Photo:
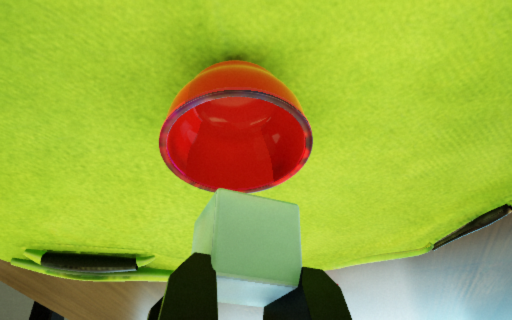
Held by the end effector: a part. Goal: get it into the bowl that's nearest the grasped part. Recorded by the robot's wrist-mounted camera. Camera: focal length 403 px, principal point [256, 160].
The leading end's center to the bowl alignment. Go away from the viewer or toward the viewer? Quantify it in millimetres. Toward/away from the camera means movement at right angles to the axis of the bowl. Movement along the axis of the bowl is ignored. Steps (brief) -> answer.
Leading end at [244, 212], bowl at [236, 150]
Gap along the axis ≈ 18.2 mm
Pushed straight in, it lands at [242, 164]
Its miss has a component of 14.7 px away from the viewer
Scale that way ≈ 2.07 px/mm
Offset = 14.7 / 2.07 = 7.1 mm
So: Toward, 7.1 mm
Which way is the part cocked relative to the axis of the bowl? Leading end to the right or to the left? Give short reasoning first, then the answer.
Leading end at [244, 212]
20 mm back along its center line: [242, 280]
If it were straight, that would be at [247, 276]
The difference has a component of 4.7 px to the left
At about 3.79 px/mm, that's 4.7 / 3.79 = 1.2 mm
Its rear end leans asin(1.2 / 20) = 3° that way, so its leading end points to the right
So: Right
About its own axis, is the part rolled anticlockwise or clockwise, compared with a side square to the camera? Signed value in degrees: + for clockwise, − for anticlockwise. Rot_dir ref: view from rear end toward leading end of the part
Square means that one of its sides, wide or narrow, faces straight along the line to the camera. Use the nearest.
20
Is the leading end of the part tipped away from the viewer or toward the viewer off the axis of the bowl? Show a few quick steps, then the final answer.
Leading end at [244, 212]
20 mm back along its center line: [242, 280]
If it were straight, that would be at [247, 276]
The difference has a component of 4.0 px away from the viewer
At about 1.62 px/mm, that's 4.0 / 1.62 = 2.5 mm
Its rear end leans asin(2.5 / 20) = 7° that way, so its leading end points toward the viewer
So: Toward
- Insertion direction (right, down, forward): [-0.05, -0.76, 0.65]
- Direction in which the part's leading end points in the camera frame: [0.01, -0.83, 0.55]
